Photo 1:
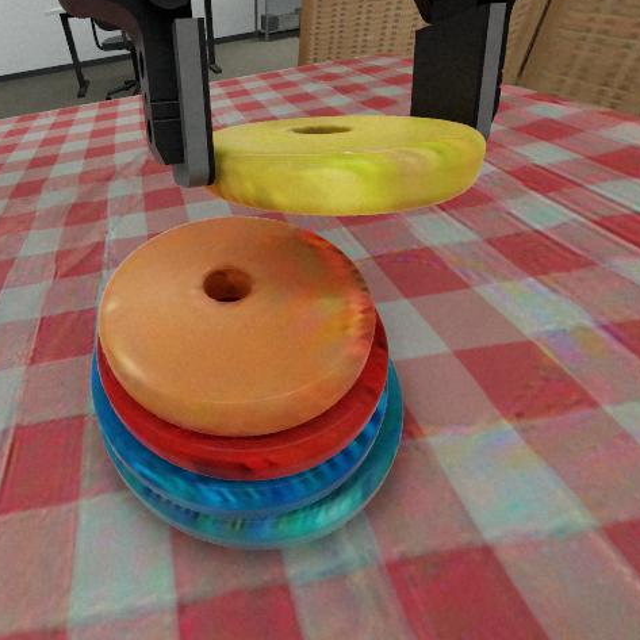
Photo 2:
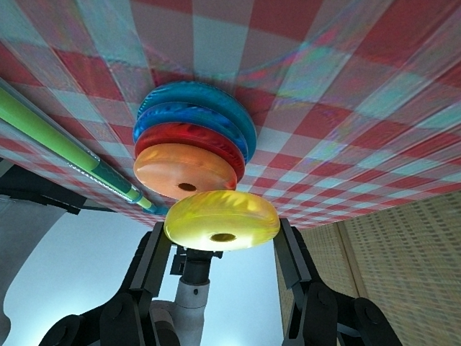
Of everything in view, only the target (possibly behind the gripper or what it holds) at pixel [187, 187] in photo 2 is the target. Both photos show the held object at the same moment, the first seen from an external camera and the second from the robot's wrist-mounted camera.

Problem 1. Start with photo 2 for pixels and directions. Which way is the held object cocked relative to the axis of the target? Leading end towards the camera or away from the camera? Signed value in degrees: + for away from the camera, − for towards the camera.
+12

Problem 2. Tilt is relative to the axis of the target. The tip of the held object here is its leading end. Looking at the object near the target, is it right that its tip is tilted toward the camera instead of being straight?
No

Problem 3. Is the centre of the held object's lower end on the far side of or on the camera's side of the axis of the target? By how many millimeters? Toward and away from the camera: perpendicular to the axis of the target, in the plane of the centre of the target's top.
camera's side, 15.1 mm

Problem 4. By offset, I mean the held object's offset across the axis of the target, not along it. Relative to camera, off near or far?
Near
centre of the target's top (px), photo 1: (227, 283)
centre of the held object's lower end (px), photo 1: (318, 177)
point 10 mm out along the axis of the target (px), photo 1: (225, 260)
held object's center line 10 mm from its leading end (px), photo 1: (321, 144)
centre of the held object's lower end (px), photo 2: (223, 217)
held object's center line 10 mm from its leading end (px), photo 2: (223, 231)
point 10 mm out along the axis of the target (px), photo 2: (184, 198)
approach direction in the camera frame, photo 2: [0.07, -0.86, 0.51]
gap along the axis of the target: 25.5 mm
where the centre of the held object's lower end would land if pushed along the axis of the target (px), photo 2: (226, 186)
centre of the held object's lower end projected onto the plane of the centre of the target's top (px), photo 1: (311, 242)

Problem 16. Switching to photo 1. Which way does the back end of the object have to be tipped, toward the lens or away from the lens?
Toward the lens

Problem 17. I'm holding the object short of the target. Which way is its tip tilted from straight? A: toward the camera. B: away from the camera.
A
